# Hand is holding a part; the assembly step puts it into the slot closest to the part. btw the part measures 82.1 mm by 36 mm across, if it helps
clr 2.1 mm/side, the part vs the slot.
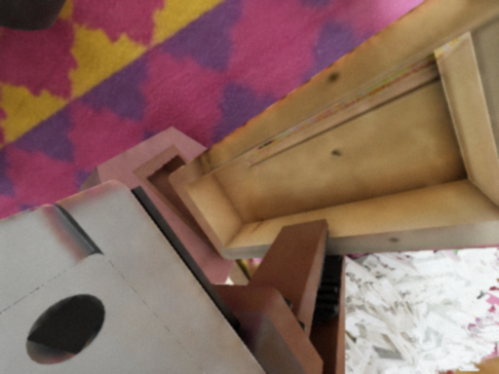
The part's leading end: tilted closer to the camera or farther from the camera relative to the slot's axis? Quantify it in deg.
5 deg farther
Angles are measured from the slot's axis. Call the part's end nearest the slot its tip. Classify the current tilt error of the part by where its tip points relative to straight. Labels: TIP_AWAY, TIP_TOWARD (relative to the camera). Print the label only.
TIP_AWAY
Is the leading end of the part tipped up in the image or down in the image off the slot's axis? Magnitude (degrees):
2 deg up
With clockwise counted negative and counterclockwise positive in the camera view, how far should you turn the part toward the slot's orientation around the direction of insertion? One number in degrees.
+10°
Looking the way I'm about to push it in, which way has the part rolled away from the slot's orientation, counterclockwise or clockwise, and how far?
Clockwise, 10°.
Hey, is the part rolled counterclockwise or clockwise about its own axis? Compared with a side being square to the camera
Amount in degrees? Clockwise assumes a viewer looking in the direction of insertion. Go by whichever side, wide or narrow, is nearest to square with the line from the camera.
19 deg counterclockwise
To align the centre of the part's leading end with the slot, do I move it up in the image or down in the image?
Up
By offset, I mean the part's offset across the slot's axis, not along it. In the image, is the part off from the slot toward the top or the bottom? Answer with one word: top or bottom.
bottom
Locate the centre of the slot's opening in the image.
[198, 202]
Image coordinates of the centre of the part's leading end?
[210, 208]
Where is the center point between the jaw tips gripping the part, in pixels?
[312, 242]
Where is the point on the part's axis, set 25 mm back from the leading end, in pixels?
[229, 202]
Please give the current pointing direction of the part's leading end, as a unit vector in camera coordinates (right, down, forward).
[-0.74, 0.28, 0.62]
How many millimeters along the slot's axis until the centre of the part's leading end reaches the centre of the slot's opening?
12 mm
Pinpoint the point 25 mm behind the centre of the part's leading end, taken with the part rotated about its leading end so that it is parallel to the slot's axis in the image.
[230, 200]
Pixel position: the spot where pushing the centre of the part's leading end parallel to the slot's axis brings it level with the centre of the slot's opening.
[201, 212]
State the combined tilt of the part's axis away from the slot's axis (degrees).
5
